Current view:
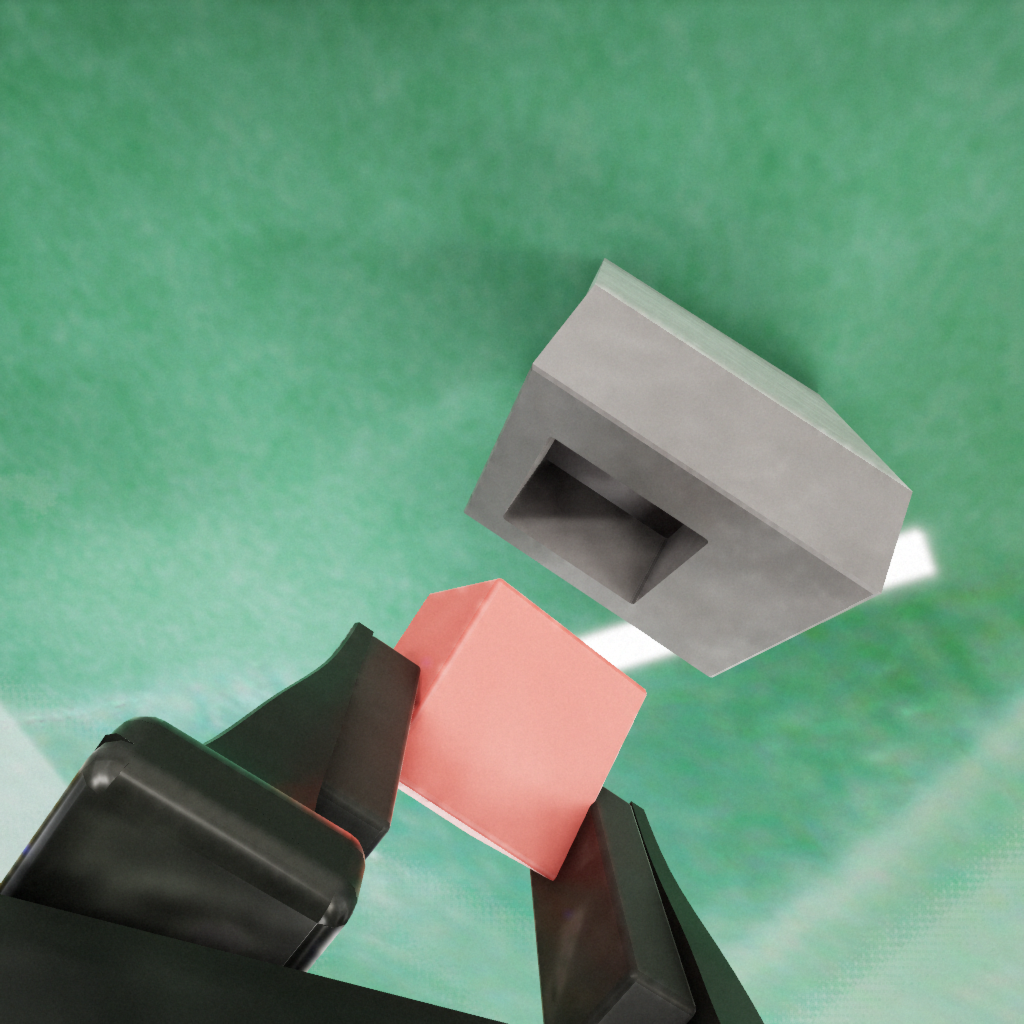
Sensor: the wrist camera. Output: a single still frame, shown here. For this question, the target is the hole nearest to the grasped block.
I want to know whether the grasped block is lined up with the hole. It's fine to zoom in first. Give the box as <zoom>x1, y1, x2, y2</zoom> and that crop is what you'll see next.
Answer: <zoom>360, 380, 880, 900</zoom>
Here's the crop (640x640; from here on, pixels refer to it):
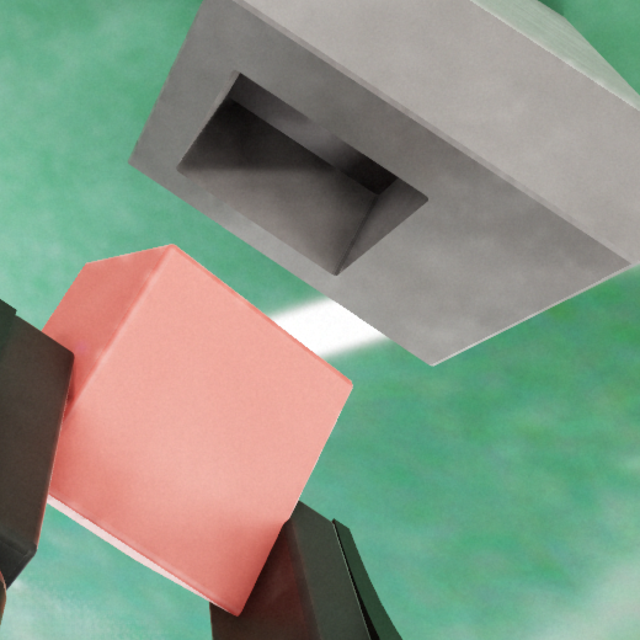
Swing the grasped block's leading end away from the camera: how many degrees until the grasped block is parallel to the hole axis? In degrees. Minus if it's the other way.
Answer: 8
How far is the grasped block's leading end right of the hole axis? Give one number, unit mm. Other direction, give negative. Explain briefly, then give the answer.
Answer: Leading end at (210, 317), hole at (289, 182)
Gap along the axis ≈ 29.1 mm
Pushed straight in, it lands at (290, 184)
Its miss has a component of 1.9 px right
Scale that way ≈ 5.8 px/mm
Offset = 1.9 / 5.8 = 0.3 mm
Final answer: 0.3
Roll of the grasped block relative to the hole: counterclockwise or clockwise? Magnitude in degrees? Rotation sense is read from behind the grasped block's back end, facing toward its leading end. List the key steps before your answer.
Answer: Across its leading end, its midline runs from (124, 251) to (292, 378)
Matched to the hole, that would run from (116, 257) to (306, 377)
So it's rolled about 17° clockwise
Final answer: Clockwise, 17 degrees
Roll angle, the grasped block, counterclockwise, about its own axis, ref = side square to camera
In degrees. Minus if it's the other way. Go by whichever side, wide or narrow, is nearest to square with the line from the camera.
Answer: -23
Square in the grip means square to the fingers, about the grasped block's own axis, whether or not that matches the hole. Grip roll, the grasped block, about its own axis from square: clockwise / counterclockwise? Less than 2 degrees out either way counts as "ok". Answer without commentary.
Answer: Clockwise
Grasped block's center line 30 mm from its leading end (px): (110, 492)
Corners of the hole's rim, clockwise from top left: (233, 68), (430, 198), (335, 277), (174, 169)
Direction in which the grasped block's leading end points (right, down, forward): [0.49, -0.78, 0.39]
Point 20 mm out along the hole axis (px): (236, 271)
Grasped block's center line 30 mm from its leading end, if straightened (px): (108, 487)
